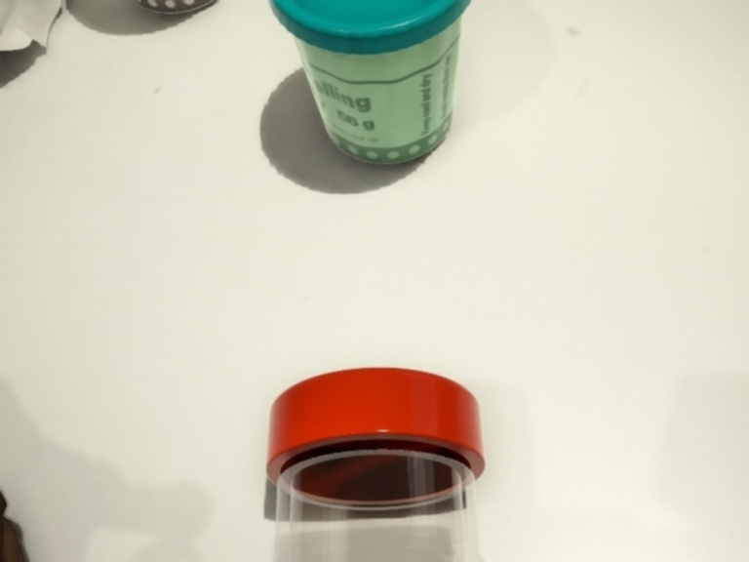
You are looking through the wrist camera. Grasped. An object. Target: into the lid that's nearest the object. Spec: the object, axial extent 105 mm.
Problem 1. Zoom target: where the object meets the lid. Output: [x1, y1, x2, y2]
[190, 212, 540, 562]
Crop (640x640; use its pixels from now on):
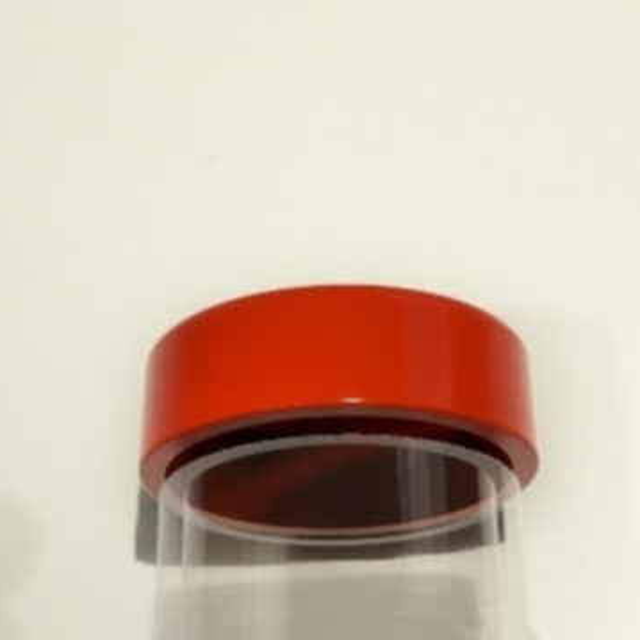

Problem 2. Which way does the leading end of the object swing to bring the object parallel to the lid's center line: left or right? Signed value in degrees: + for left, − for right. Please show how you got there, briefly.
Leading end at (339, 493)
10 mm back along its center line: (341, 588)
If it were straight, that would be at (341, 588)
The difference has a component of 0.1 px left
At about 9.72 px/mm, that's 0.1 / 9.72 = 0.0 mm
Its tail end leans asin(0.0 / 10) = 0° that way
=> 0

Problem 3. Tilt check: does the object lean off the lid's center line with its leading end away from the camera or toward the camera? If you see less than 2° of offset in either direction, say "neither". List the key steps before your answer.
Leading end at (339, 493)
10 mm back along its center line: (341, 588)
If it were straight, that would be at (341, 588)
The difference has a component of 0.1 px away from the camera
At about 2.48 px/mm, that's 0.1 / 2.48 = 0.0 mm
Its tail end leans asin(0.0 / 10) = 0° that way
=> neither

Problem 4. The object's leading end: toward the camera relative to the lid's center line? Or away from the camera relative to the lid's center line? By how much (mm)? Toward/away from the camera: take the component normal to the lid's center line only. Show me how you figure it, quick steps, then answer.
Leading end at (339, 493), lid at (338, 475)
Gap along the axis ≈ 3.9 mm
Pushed straight in, it lands at (338, 458)
Its miss has a component of 17.5 px toward the camera
Scale that way ≈ 2.94 px/mm
Offset = 17.5 / 2.94 = 6.0 mm
=> toward, 6.0 mm
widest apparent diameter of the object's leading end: 358 px
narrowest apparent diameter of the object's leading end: 108 px
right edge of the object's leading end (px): (519, 490)
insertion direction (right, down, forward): [-0.02, -0.87, 0.50]
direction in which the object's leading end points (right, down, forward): [-0.02, -0.87, 0.50]
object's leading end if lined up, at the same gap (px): (339, 510)
